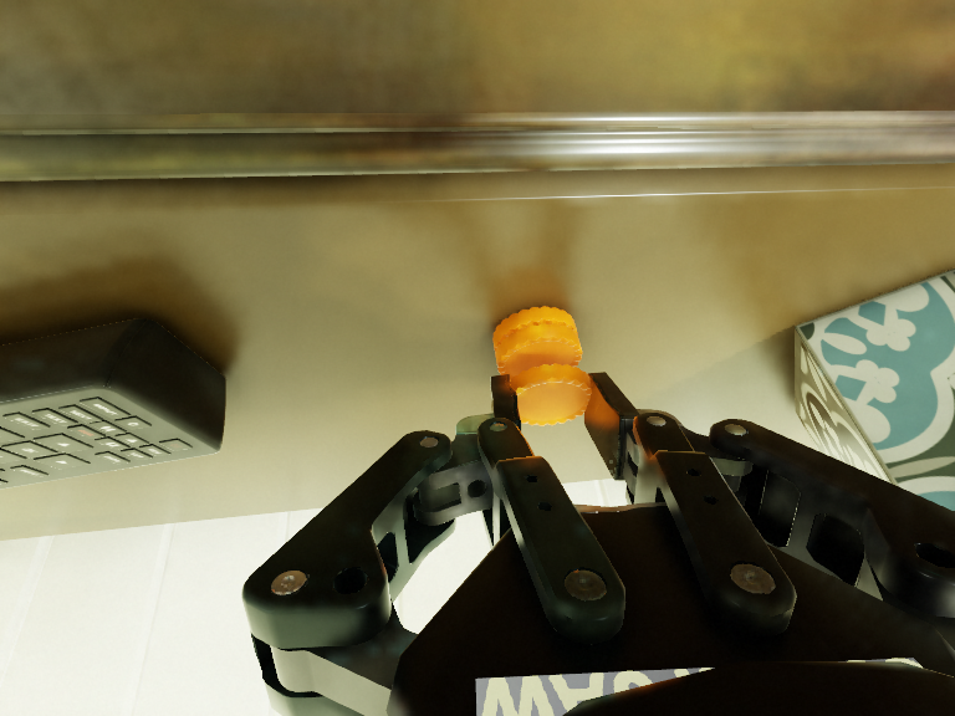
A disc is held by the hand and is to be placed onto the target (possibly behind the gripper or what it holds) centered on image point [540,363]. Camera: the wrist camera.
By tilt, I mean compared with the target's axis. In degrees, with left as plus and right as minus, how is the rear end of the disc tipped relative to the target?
+3°
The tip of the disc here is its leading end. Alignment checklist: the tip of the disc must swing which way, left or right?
left
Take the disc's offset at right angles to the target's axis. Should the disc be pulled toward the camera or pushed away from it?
pulled
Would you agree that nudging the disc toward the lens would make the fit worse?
No
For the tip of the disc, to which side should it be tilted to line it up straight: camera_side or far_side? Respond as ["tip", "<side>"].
["tip", "camera_side"]
